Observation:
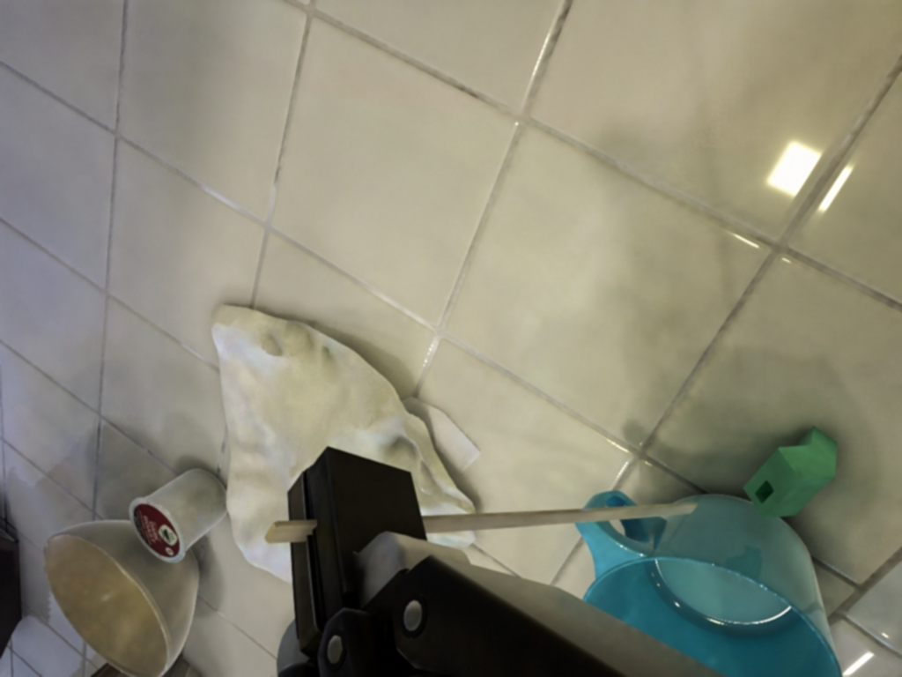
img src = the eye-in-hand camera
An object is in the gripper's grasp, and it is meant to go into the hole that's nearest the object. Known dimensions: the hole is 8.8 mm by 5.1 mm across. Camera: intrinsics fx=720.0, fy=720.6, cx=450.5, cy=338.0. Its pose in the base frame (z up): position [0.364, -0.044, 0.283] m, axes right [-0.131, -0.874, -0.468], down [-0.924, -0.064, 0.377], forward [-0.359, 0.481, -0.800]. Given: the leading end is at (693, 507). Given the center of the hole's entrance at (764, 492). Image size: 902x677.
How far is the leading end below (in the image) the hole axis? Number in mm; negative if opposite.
2.9

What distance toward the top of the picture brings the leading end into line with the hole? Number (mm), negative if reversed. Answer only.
2.9

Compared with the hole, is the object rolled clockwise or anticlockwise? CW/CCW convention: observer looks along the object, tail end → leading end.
anticlockwise

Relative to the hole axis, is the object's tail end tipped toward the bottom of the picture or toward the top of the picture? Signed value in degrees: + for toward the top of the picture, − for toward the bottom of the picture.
1

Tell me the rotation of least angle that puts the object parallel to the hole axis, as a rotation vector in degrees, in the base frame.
[-20, -8, 14]

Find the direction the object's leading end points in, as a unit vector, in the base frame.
[-0.48, -0.25, -0.84]

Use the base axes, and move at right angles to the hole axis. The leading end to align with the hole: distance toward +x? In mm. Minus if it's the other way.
2.4

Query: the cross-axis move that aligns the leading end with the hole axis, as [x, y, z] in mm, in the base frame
[2.4, 0.8, -1.5]

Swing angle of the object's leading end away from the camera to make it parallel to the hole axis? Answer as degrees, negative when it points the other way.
-26

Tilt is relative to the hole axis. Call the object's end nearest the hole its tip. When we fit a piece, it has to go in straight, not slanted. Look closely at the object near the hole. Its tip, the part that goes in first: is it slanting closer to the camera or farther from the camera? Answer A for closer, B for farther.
B
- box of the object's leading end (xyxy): [687, 501, 698, 513]
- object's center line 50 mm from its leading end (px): (624, 511)
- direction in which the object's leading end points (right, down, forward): [0.67, 0.15, 0.73]
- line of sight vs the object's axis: 24°
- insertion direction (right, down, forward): [0.92, 0.00, 0.38]
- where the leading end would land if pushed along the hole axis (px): (765, 499)
